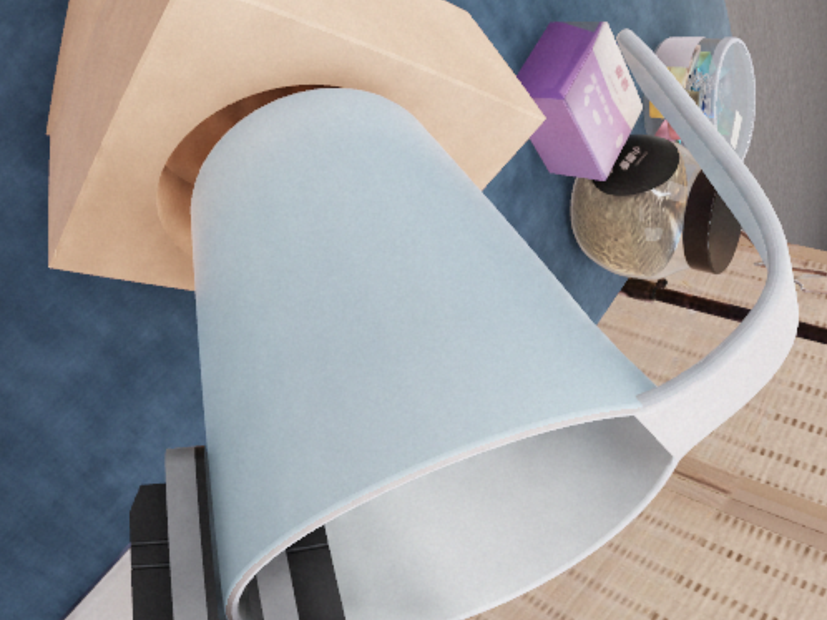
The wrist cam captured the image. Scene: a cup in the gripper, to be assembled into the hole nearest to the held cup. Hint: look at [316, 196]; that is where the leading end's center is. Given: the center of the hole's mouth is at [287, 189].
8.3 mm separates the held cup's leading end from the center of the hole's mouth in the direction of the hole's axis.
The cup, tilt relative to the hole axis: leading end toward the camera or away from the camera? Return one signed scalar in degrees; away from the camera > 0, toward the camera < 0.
+9
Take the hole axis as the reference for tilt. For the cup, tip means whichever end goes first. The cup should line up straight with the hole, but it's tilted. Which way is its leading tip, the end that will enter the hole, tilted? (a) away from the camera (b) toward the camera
a
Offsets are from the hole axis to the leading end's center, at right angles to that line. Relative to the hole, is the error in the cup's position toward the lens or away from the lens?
Toward the lens
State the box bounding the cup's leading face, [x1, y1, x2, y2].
[191, 85, 432, 287]
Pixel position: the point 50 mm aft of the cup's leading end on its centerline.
[375, 339]
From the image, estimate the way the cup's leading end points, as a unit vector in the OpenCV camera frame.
[-0.23, -0.60, 0.76]
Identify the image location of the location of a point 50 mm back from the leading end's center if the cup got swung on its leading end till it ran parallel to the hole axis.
[373, 361]
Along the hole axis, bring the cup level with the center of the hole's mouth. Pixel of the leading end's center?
[308, 174]
